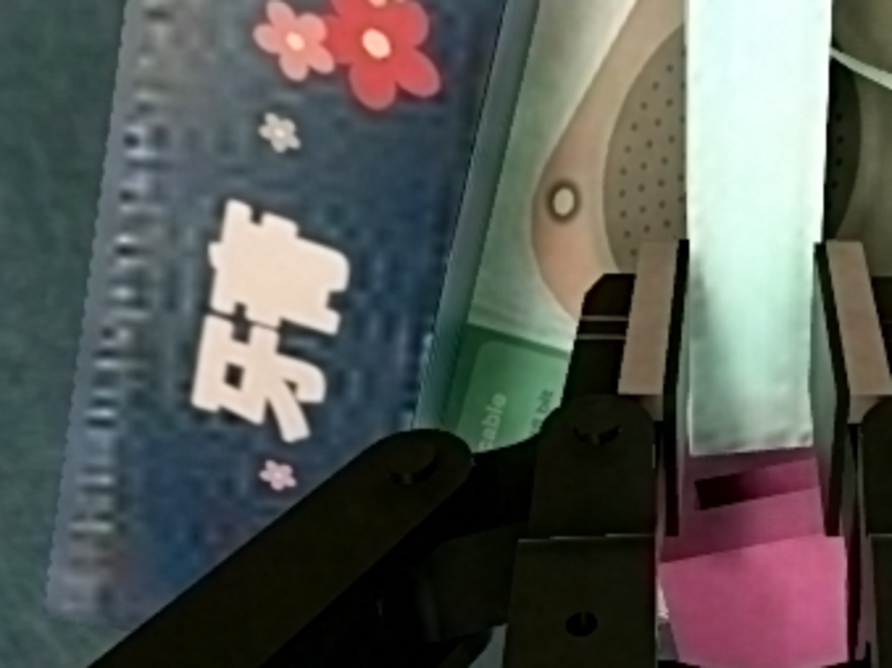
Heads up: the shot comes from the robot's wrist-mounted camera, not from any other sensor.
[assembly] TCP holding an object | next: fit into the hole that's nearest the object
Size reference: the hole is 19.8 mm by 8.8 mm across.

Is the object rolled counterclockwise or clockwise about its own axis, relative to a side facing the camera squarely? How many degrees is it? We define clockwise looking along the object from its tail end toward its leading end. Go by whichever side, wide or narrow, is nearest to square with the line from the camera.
7 degrees counterclockwise
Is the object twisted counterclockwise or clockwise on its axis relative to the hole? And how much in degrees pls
5 degrees counterclockwise
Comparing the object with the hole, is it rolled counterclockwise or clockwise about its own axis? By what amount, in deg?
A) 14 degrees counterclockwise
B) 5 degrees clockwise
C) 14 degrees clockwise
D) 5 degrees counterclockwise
D
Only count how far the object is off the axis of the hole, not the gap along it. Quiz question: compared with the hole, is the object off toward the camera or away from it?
Away from it
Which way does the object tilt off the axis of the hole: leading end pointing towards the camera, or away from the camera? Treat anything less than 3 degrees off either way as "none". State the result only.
none
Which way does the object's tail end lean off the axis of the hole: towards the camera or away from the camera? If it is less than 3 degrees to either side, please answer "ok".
ok
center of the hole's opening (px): (758, 483)
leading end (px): (749, 442)
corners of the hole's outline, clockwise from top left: (694, 481), (821, 456), (826, 485), (693, 511)
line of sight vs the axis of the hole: 61 degrees
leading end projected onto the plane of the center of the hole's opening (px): (756, 476)
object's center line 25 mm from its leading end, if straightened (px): (715, 288)
